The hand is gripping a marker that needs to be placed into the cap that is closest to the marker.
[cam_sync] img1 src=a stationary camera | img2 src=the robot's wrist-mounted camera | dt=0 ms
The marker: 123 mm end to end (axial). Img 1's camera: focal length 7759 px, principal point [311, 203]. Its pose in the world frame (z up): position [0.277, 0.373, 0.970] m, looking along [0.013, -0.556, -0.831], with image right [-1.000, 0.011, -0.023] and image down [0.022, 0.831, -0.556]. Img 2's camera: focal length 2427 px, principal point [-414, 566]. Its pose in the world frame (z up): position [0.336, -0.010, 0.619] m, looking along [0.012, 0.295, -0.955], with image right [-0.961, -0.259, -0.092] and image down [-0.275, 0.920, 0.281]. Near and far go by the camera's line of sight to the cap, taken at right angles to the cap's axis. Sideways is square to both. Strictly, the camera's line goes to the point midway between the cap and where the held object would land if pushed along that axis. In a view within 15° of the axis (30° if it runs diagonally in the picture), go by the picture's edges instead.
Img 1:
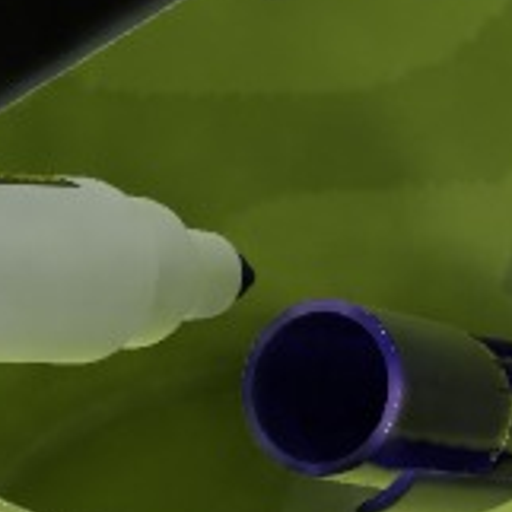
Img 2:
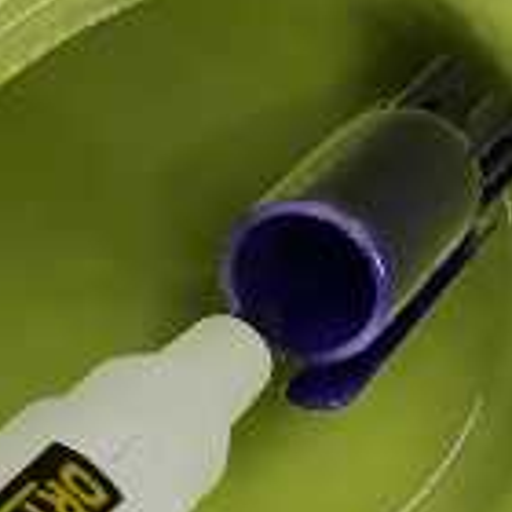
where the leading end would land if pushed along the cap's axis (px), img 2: [361, 226]
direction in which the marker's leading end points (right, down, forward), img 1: [0.48, 0.03, 0.88]
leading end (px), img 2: [274, 313]
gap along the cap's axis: 18 mm
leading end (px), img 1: [247, 276]
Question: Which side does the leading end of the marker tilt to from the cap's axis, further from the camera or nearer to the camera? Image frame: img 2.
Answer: nearer
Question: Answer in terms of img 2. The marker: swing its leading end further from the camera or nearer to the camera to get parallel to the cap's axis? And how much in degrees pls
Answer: further, 5°
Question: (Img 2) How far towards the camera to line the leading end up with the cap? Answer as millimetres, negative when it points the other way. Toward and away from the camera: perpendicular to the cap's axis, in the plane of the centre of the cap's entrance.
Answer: -8
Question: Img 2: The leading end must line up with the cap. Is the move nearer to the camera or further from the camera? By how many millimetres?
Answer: further, 8 mm
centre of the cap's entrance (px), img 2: [302, 283]
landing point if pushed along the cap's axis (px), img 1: [341, 297]
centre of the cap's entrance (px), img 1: [320, 387]
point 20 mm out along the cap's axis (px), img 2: [205, 382]
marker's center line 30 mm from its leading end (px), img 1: [67, 269]
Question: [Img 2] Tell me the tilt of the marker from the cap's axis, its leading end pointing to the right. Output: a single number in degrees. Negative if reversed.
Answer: 1
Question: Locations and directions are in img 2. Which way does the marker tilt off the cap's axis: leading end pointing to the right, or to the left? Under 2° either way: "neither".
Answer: neither
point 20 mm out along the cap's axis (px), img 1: [215, 366]
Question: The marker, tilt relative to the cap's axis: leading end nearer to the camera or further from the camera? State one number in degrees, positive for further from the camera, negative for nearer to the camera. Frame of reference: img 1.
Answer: -1
